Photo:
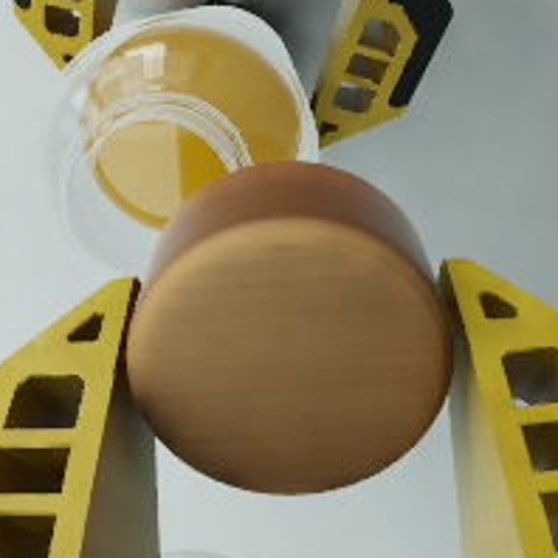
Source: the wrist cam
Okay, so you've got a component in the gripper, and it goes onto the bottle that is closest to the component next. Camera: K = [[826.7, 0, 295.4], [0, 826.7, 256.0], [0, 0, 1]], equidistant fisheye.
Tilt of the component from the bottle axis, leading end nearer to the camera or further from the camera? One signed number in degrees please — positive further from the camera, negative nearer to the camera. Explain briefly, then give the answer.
If it were straight, the component would be seen about 21° from end-on
It's seen about 28° from end-on
Its tail end leans 28 - 21 = 7° further from the camera, so its leading end points nearer to the camera
Answer: -7

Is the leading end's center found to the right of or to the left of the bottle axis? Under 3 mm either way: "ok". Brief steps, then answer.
Leading end at [288, 291], bottle at [151, 203]
Gap along the axis ≈ 8.8 mm
Pushed straight on, it lands at [287, 275]
Its miss has a component of 145.8 px to the right
Scale that way ≈ 5.49 px/mm
Offset = 145.8 / 5.49 = 26.6 mm
Answer: right

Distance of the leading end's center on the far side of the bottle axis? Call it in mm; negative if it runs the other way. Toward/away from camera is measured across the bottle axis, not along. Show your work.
Leading end at [288, 291], bottle at [151, 203]
Gap along the axis ≈ 8.8 mm
Pushed straight on, it lands at [287, 275]
Its miss has a component of 47.9 px further from the camera
Scale that way ≈ 5.26 px/mm
Offset = 47.9 / 5.26 = 9.1 mm
Answer: 9.1
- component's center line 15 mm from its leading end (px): [290, 336]
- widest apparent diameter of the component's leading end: 280 px
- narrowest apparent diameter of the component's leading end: 247 px
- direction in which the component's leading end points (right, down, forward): [-0.02, -0.44, 0.90]
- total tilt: 8 degrees
